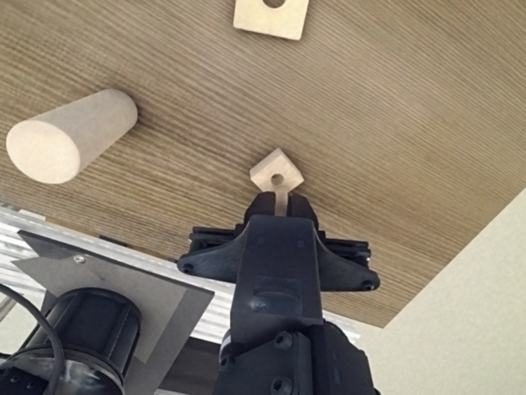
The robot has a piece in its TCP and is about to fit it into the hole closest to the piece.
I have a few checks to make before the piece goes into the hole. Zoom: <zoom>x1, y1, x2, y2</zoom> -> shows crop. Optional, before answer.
<zoom>230, 140, 330, 240</zoom>
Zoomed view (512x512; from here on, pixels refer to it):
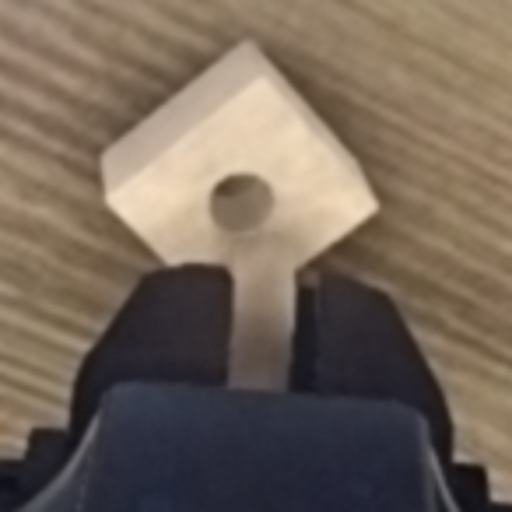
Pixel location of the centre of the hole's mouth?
(241, 205)
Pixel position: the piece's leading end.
(265, 255)
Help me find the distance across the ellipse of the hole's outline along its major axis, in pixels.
65
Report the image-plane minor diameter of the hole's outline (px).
58
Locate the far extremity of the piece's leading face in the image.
(273, 279)
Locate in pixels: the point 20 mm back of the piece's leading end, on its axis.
(261, 327)
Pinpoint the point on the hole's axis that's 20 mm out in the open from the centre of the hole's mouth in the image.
(260, 265)
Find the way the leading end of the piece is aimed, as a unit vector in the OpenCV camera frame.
[0.09, -0.52, 0.85]
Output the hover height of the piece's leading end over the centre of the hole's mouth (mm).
2
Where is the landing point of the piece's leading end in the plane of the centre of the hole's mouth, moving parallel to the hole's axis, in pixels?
(263, 250)
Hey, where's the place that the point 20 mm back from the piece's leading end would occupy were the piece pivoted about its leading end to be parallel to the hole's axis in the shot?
(286, 319)
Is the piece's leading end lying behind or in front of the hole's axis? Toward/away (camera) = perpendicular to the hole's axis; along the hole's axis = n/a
Behind
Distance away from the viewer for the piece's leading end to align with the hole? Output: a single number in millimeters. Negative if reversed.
-8
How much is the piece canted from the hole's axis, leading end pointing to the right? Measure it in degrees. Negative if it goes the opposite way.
11
